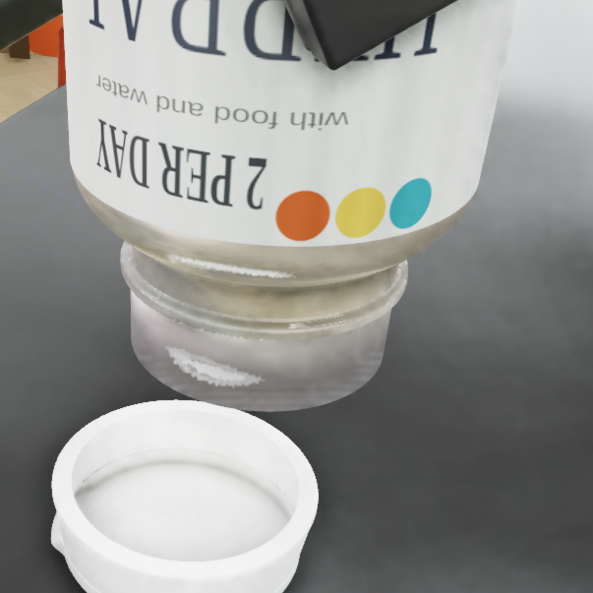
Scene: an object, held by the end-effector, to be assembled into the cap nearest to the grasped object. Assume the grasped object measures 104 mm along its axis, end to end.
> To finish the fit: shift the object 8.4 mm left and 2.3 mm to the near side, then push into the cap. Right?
Yes. It's already straight, so go ahead.
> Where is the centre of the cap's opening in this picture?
[185, 478]
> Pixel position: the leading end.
[256, 335]
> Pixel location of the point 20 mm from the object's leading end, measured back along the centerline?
[267, 203]
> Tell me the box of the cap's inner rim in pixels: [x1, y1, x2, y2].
[71, 409, 299, 562]
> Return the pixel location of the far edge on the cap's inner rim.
[194, 409]
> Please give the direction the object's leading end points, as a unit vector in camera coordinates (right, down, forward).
[-0.01, 0.81, 0.59]
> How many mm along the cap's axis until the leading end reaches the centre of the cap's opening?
25.7 mm
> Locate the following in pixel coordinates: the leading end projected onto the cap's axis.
[195, 338]
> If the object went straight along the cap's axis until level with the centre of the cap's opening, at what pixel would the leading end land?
[239, 474]
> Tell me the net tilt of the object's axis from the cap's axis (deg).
2
